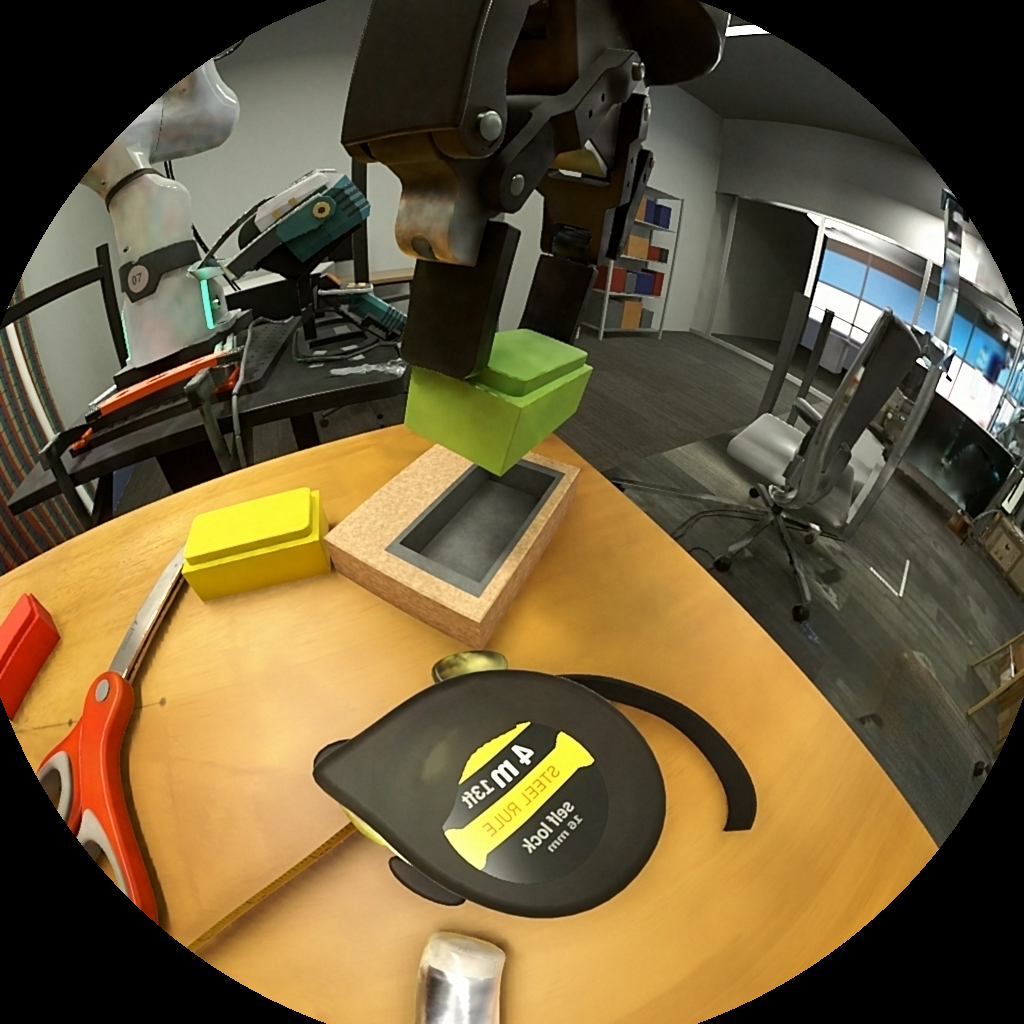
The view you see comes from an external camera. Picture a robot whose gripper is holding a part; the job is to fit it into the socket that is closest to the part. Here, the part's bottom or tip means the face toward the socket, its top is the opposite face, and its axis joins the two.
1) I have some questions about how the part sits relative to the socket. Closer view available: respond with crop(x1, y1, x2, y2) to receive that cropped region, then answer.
crop(270, 200, 700, 630)
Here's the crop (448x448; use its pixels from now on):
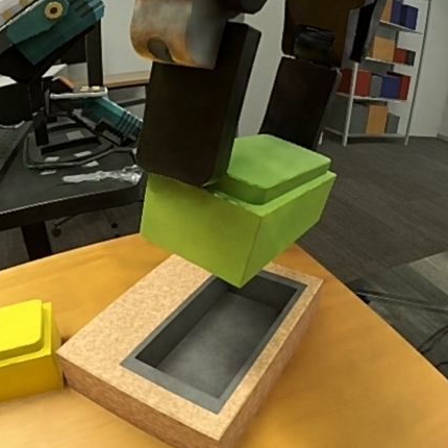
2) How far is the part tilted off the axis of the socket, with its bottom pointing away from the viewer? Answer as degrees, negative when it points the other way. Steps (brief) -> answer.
Bottom at (243,225)
20 mm back along its center line: (261,166)
If it were straight, that would be at (247,165)
The difference has a component of 0.7 px away from the viewer
At about 1.06 px/mm, that's 0.7 / 1.06 = 0.7 mm
Its top leans asin(0.7 / 20) = 2° that way, so its bottom points toward the viewer
Answer: -2
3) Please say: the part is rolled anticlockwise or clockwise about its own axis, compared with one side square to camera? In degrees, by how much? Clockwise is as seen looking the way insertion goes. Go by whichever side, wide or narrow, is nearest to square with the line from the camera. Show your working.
Across its bottom, its midline runs from (202,206) to (288,246)
Square to the camera, that would run from (195,212) to (291,239)
So it's rolled about 21° clockwise
Answer: 21 degrees clockwise
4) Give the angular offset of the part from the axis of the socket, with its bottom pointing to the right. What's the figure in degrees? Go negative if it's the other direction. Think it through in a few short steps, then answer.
Bottom at (243,225)
20 mm back along its center line: (261,166)
If it were straight, that would be at (247,165)
The difference has a component of 14.6 px to the right
At about 3.46 px/mm, that's 14.6 / 3.46 = 4.2 mm
Its top leans asin(4.2 / 20) = 12° that way, so its bottom points to the left
Answer: -12
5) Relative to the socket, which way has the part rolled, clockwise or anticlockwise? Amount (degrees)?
0 degrees
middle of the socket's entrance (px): (224,319)
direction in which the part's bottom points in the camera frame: [-0.27, 0.75, 0.61]
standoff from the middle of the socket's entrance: 39.0 mm
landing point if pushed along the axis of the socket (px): (239,319)
